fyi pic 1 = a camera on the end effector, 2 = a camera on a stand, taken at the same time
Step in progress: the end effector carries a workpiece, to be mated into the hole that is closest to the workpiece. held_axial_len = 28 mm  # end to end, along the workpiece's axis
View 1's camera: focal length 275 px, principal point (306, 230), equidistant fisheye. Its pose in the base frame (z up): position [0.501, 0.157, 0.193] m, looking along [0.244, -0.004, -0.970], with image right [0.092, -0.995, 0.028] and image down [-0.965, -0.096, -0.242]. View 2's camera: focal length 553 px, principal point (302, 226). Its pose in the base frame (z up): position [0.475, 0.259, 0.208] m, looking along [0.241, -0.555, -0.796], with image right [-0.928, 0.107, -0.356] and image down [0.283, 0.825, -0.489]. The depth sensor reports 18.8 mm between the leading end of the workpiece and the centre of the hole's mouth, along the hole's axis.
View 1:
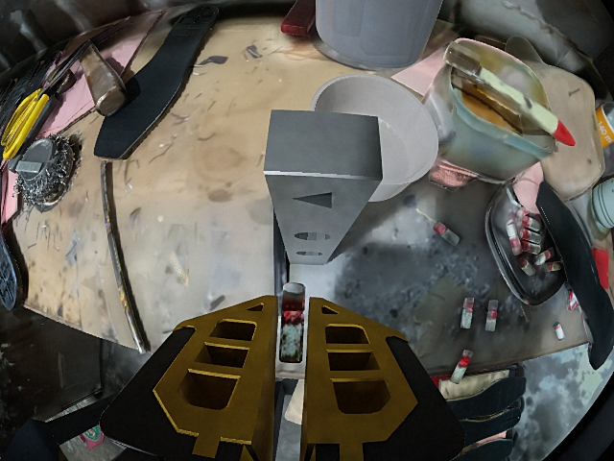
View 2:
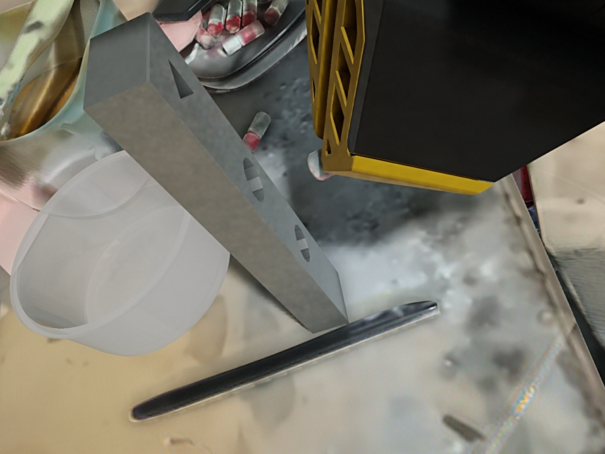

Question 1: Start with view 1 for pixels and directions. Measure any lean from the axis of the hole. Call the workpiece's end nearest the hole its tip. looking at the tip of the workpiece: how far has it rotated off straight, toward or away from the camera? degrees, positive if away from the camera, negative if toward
+10°
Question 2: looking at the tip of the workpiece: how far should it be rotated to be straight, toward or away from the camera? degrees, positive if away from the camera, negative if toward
-10°
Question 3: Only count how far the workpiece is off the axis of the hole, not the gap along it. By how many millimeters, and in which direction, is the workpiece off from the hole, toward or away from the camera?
2.3 mm toward the camera
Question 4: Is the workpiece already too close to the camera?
Yes
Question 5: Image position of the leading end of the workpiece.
(294, 284)
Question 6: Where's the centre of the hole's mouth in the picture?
(312, 236)
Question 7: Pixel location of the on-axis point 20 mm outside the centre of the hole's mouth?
(310, 288)
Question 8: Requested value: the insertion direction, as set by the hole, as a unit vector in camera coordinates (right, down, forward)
[0.04, -0.97, 0.24]
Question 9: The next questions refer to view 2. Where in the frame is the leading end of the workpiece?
(313, 168)
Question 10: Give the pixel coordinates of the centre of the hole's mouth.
(253, 180)
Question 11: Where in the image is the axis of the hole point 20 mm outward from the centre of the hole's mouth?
(316, 156)
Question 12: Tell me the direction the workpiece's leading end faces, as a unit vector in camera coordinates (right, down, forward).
[-0.85, 0.40, 0.35]
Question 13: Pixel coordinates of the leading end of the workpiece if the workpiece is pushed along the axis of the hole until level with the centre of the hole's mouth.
(252, 191)
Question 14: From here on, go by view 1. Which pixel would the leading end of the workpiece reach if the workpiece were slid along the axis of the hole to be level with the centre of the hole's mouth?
(297, 234)
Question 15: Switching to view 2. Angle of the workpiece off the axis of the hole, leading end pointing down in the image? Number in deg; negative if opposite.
+6
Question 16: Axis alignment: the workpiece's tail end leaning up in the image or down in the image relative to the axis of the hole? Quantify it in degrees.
up, 6 degrees
